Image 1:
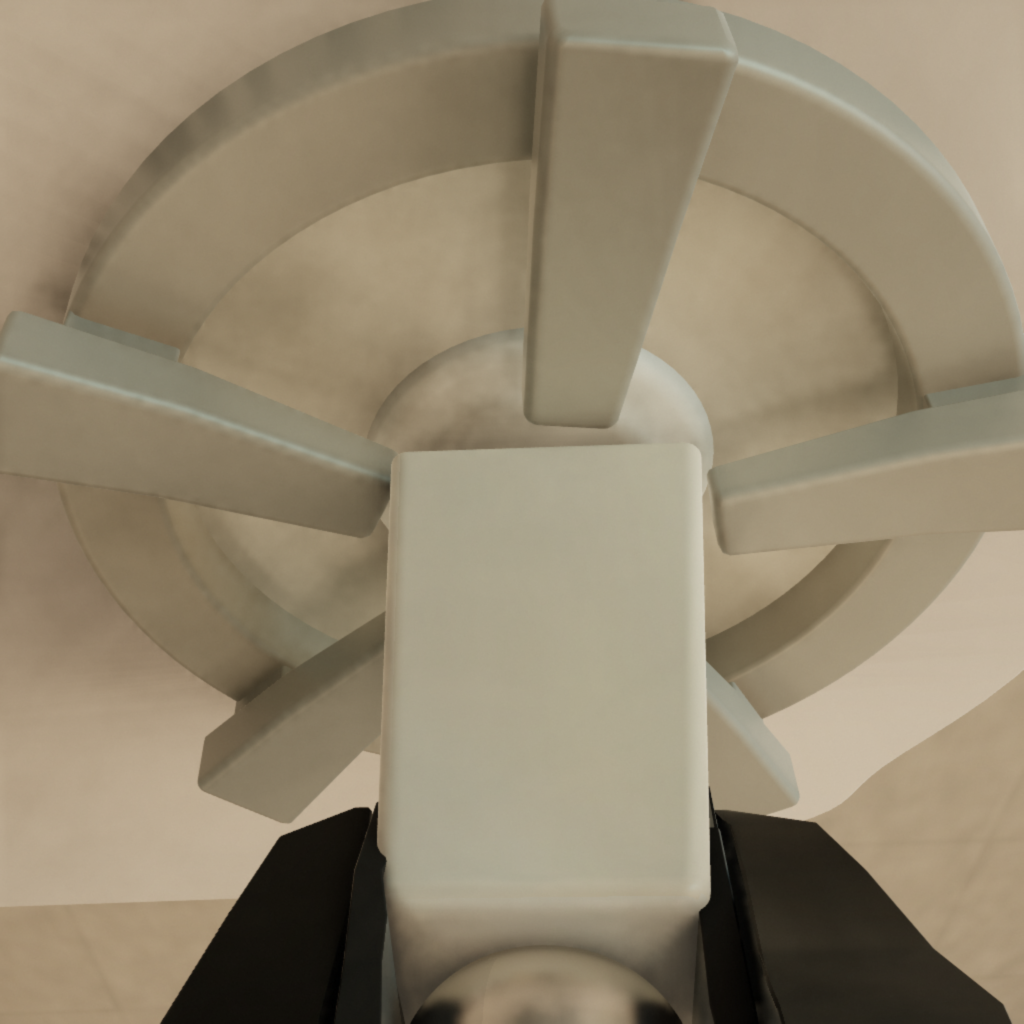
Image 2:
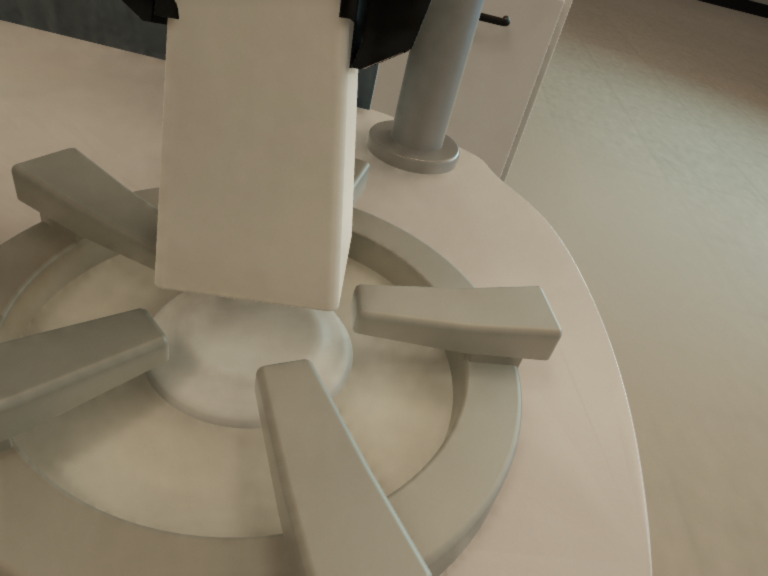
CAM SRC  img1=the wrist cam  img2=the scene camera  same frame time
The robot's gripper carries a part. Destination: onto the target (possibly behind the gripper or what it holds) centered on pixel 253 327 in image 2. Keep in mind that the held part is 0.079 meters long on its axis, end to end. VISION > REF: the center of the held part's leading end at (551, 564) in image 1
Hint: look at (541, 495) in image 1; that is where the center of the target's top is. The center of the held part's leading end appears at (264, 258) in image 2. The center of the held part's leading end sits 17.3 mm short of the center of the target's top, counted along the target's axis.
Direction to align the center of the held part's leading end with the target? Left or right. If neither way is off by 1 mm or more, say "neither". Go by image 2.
left
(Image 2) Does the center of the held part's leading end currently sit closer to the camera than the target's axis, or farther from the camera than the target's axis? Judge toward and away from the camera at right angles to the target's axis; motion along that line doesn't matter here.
farther
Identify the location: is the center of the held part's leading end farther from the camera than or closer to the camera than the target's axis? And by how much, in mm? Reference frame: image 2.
farther, 4 mm
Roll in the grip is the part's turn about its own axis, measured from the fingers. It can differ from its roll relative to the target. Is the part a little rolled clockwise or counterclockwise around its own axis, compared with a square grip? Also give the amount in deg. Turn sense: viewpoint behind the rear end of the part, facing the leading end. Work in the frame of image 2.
counterclockwise, 1 deg
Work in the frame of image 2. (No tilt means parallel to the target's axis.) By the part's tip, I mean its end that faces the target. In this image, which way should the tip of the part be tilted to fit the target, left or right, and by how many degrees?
Left, 2 degrees
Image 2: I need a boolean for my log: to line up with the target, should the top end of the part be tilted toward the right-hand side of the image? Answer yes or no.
yes
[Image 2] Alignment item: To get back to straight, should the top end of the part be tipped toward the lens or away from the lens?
The top end should be tipped 8° toward the lens.
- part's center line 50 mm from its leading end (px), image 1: (548, 910)
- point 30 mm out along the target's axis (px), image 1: (555, 668)
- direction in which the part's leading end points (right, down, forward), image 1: [0.03, -0.61, 0.79]
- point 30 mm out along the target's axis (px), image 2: (262, 220)
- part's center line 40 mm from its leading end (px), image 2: (272, 69)
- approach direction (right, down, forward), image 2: [-0.20, 0.77, 0.61]
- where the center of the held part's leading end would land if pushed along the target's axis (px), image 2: (259, 315)
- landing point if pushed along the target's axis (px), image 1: (543, 471)
